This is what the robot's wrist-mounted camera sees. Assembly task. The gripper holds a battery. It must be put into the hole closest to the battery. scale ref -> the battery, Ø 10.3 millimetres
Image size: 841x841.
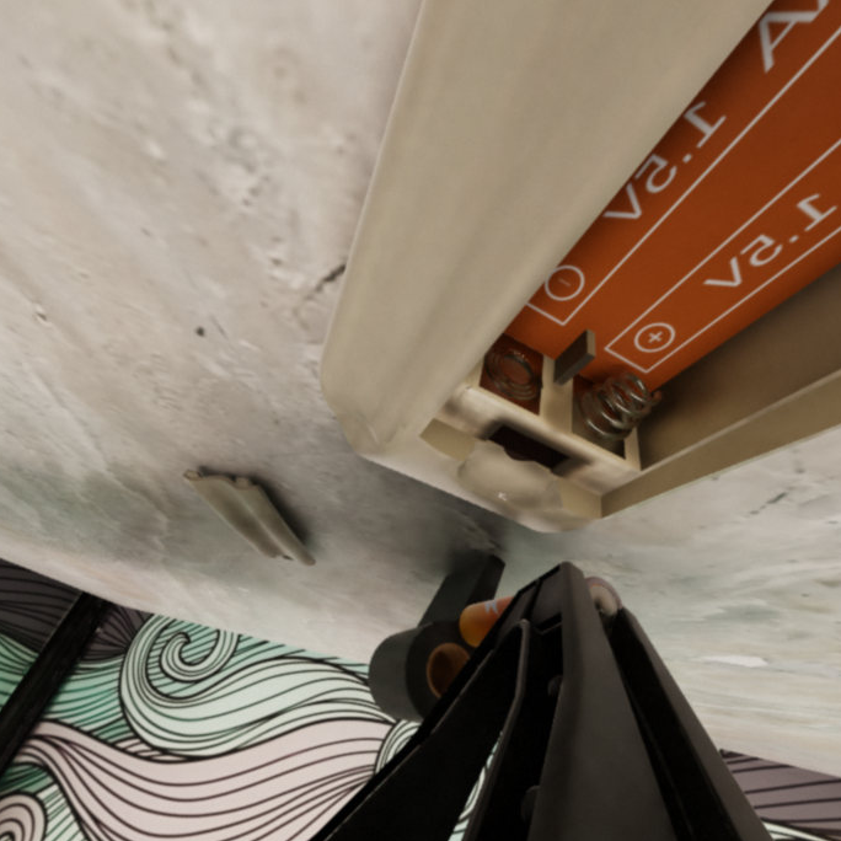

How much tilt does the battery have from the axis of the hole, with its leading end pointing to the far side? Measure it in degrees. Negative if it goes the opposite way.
-1.3

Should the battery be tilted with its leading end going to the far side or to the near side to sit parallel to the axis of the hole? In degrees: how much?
1.3 degrees to the far side

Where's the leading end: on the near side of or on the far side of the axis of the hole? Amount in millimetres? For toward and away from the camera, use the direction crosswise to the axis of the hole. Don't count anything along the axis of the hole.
8 mm to the far side
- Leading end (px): (475, 625)
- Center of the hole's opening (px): (450, 671)
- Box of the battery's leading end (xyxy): [457, 604, 492, 647]
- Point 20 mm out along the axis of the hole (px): (493, 669)
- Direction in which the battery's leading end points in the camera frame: [-0.41, 0.41, 0.82]
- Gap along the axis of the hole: 1 mm
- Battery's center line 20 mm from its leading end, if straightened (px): (519, 615)
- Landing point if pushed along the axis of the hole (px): (473, 626)
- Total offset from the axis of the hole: 13 mm
